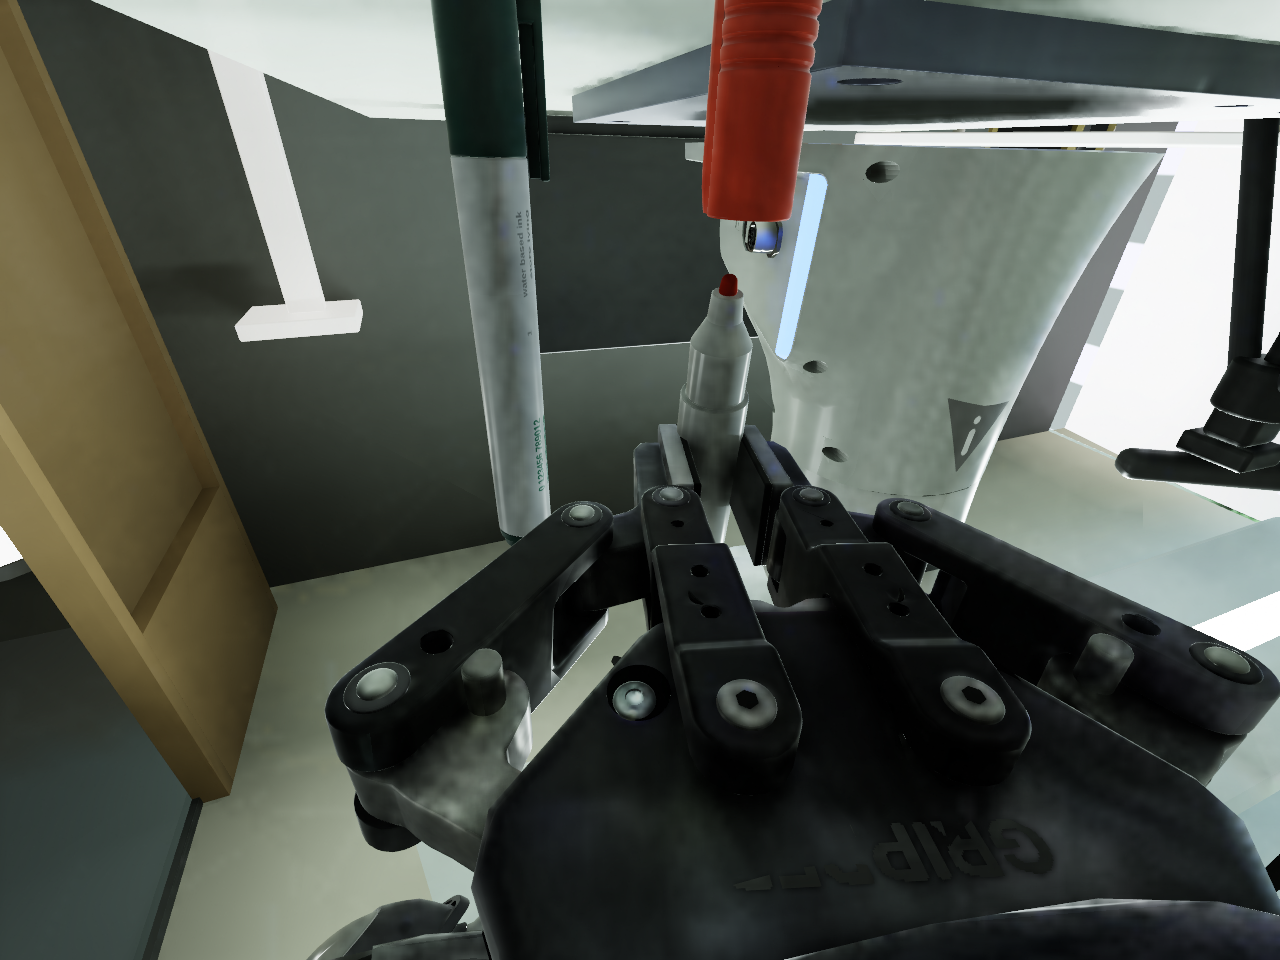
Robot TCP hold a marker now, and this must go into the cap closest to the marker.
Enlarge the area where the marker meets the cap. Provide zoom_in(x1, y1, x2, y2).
zoom_in(610, 190, 880, 460)
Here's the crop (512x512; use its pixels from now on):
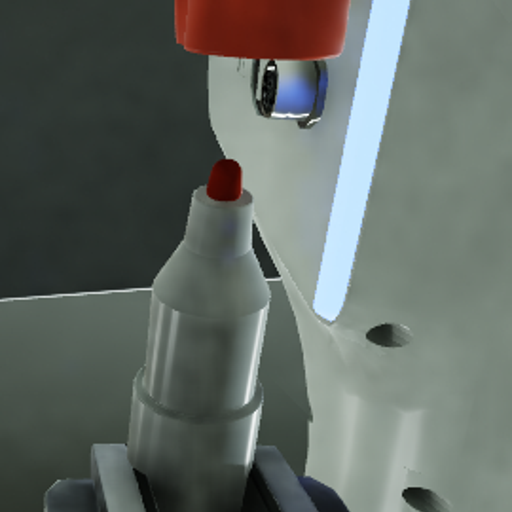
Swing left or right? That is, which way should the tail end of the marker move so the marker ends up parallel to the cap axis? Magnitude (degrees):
Right, 3 degrees
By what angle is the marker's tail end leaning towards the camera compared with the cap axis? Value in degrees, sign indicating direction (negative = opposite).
-11
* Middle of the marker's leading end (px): (228, 160)
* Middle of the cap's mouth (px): (261, 50)
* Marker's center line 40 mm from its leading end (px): (190, 447)
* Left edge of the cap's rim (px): (191, 48)
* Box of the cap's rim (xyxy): [192, 43, 331, 57]
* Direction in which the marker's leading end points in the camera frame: [0.02, -0.75, -0.66]
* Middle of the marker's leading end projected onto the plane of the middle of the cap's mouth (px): (238, 48)
